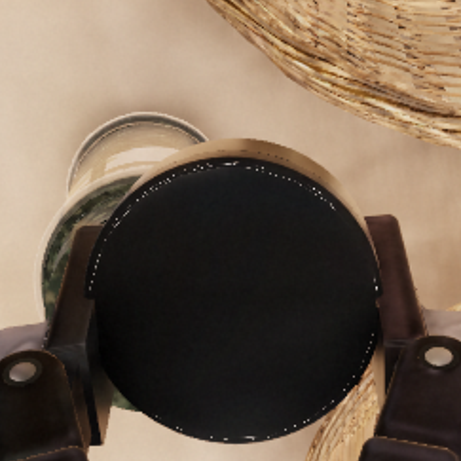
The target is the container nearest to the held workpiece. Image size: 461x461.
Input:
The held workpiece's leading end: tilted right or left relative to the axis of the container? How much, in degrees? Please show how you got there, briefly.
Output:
Leading end at (238, 272)
10 mm back along its center line: (235, 289)
If it were straight, that would be at (244, 288)
The difference has a component of 8.7 px left
At about 5.78 px/mm, that's 8.7 / 5.78 = 1.5 mm
Its back end leans asin(1.5 / 10) = 9° that way, so its leading end points right
So: Right, 9°

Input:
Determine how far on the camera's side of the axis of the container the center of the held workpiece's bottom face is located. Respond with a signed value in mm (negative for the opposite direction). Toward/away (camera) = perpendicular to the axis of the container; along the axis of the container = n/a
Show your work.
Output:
Leading end at (238, 272), container at (152, 313)
Gap along the axis ≈ 11.5 mm
Pushed straight on, it lands at (232, 255)
Its miss has a component of 42.0 px towards the camera
Scale that way ≈ 4.93 px/mm
Offset = 42.0 / 4.93 = 8.5 mm
So: +8.5
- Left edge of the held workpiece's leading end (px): (105, 291)
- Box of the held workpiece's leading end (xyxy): [103, 138, 374, 398]
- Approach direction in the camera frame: [-0.11, -0.20, 0.97]
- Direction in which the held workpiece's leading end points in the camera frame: [0.05, -0.20, 0.98]
